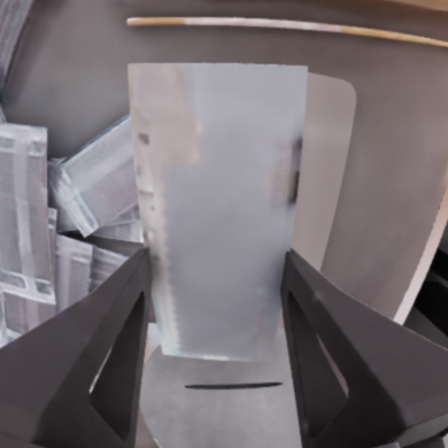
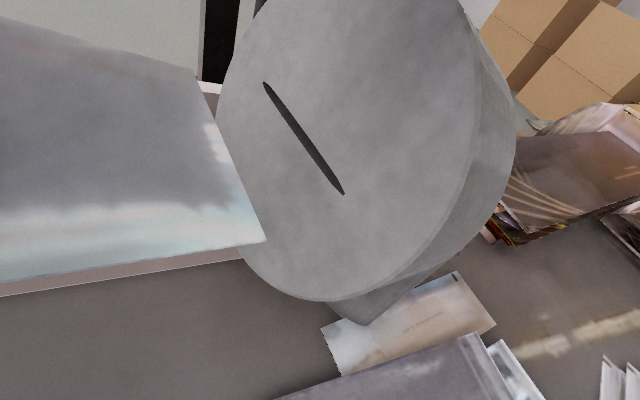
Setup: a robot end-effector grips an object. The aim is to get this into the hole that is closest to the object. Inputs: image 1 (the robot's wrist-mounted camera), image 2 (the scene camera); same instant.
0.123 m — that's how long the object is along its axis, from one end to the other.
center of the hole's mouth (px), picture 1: [234, 386]
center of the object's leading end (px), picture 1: [216, 359]
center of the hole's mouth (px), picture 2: [298, 131]
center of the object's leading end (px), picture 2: [223, 143]
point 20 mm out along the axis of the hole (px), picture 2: [238, 115]
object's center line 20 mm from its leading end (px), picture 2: [113, 131]
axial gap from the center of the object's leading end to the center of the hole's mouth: 0.0261 m
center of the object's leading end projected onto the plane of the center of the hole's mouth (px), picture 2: [308, 158]
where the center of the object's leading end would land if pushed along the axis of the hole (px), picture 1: [216, 382]

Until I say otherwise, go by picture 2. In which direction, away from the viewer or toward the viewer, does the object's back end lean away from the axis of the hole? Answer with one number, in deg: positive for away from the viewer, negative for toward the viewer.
2

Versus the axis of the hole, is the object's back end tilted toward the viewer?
no

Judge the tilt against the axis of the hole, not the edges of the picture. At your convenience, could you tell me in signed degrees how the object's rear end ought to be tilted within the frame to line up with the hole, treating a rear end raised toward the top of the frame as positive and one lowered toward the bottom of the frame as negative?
+4°

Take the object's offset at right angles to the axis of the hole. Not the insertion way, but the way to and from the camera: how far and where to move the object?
5.9 mm farther from the camera

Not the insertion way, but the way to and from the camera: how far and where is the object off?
5.9 mm too close to the camera

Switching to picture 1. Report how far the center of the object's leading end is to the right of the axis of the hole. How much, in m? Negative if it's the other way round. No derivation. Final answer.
-0.0088
